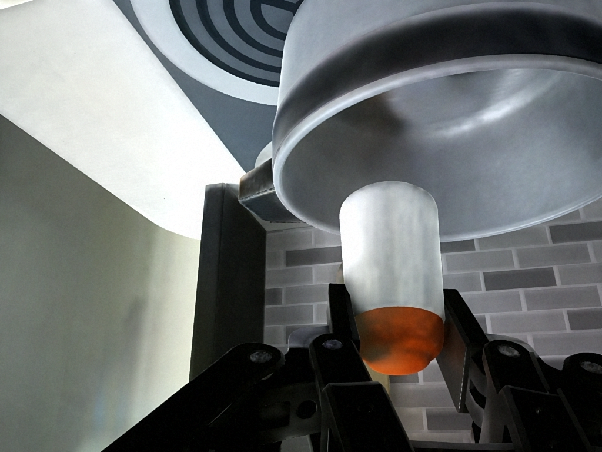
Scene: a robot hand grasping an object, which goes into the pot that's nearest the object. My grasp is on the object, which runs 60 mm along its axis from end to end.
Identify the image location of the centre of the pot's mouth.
[449, 183]

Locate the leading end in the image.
[387, 207]

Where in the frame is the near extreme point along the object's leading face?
[381, 178]

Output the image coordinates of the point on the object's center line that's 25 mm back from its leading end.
[391, 267]

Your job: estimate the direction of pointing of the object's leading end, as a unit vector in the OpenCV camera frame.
[0.04, -0.83, 0.56]

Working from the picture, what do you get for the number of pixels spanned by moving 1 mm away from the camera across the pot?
1.3

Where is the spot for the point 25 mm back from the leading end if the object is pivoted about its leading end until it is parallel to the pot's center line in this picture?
[392, 273]

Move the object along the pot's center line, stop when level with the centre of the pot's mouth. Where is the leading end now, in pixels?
[386, 195]

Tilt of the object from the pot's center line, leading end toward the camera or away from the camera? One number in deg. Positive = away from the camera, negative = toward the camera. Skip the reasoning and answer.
+12

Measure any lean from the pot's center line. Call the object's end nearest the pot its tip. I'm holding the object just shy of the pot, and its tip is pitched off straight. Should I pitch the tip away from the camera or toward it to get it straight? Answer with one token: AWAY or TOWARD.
TOWARD

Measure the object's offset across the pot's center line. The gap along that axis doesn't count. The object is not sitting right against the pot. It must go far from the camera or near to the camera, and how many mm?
Near to the camera, by 4.0 mm.

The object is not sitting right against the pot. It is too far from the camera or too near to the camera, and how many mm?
Too far from the camera, by 4.0 mm.

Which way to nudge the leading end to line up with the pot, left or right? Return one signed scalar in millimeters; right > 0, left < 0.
+22.5

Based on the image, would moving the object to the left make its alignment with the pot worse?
Yes

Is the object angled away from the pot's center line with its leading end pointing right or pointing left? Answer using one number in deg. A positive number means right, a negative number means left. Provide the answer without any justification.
0

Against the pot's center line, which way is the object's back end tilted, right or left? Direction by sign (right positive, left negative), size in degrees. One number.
0

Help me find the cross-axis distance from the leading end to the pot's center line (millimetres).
22.8 mm
